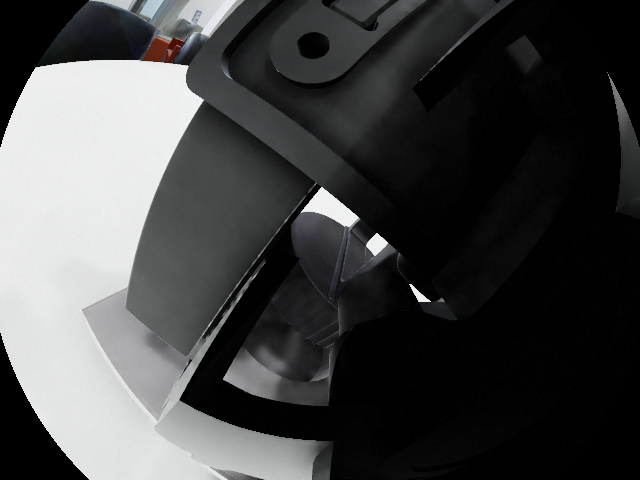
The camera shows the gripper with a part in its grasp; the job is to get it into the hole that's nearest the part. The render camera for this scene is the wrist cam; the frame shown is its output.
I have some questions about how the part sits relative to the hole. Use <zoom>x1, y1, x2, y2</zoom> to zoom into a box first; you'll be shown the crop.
<zoom>180, 170, 420, 410</zoom>
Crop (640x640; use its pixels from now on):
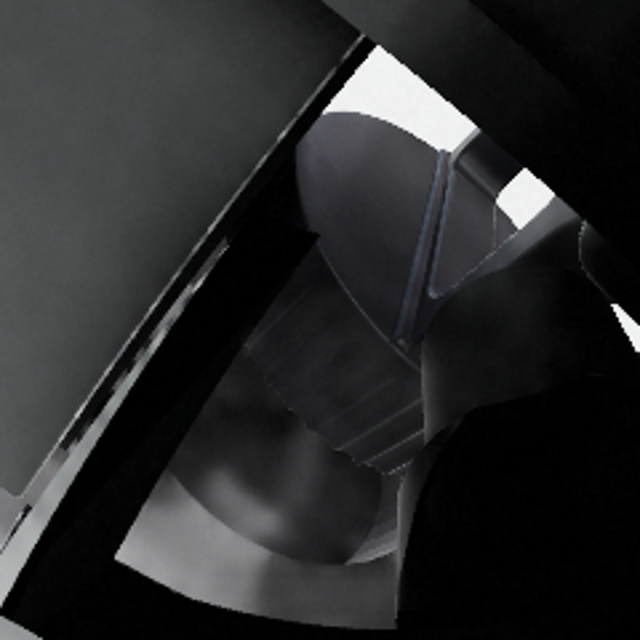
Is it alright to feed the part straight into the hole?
No. Move the part 10.7 mm to the near side. Then slide it straight in.
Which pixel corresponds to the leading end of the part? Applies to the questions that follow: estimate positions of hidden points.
(377, 318)
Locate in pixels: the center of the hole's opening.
(305, 379)
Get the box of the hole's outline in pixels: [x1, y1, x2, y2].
[125, 227, 443, 562]
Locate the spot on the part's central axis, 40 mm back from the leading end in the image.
(529, 184)
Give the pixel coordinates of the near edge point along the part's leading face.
(276, 399)
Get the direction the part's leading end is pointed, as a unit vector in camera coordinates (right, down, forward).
[-0.62, 0.64, 0.44]
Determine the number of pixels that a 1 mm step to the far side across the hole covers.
3.5
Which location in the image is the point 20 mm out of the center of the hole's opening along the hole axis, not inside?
(370, 326)
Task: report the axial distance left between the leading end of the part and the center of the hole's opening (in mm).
14.8 mm
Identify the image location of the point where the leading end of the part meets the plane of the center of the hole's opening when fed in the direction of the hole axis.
(331, 356)
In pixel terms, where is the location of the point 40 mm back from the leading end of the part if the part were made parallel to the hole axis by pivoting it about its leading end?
(531, 186)
